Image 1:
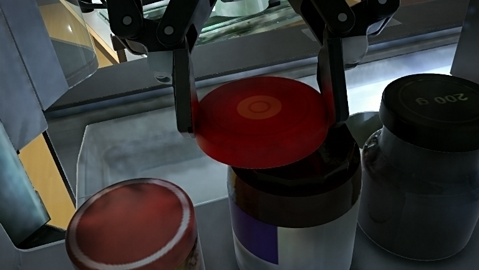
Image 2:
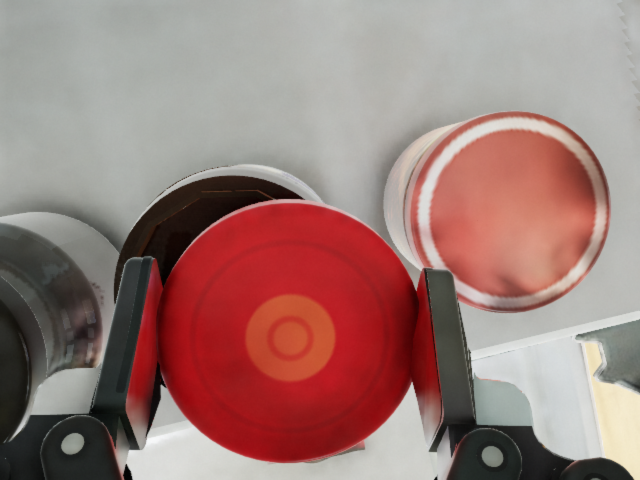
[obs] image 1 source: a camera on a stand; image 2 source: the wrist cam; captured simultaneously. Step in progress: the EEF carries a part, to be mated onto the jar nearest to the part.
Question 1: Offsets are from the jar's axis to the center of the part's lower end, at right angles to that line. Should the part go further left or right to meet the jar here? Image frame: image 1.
right
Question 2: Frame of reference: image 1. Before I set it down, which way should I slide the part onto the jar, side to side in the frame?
Right
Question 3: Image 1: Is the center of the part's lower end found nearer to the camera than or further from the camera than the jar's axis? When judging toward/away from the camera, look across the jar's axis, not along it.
Further
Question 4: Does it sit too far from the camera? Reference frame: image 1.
Yes.
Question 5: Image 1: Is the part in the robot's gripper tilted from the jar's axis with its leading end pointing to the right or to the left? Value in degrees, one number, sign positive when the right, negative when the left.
1.4
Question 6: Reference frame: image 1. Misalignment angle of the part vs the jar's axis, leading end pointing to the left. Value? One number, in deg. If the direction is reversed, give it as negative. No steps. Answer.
-1.4
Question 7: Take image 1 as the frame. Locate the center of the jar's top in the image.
(293, 138)
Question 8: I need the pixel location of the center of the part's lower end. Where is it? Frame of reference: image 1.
(260, 126)
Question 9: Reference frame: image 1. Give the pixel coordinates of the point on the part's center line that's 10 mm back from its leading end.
(259, 108)
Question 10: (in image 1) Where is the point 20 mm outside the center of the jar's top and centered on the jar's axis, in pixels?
(293, 103)
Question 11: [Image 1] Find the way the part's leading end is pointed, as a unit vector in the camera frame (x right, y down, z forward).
[0.09, 0.81, 0.58]
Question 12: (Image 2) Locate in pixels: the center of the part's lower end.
(289, 326)
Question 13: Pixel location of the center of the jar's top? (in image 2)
(231, 300)
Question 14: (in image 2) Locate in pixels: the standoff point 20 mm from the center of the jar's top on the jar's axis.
(223, 318)
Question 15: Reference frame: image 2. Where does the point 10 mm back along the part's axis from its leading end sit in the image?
(290, 337)
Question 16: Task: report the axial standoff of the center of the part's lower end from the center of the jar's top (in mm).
5.1
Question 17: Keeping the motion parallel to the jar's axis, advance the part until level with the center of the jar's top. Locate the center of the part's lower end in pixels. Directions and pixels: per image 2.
(289, 321)
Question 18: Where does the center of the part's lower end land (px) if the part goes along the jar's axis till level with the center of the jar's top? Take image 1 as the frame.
(261, 134)
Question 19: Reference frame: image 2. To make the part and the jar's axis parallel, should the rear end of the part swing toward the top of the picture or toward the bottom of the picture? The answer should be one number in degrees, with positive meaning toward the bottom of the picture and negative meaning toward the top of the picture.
-1.3
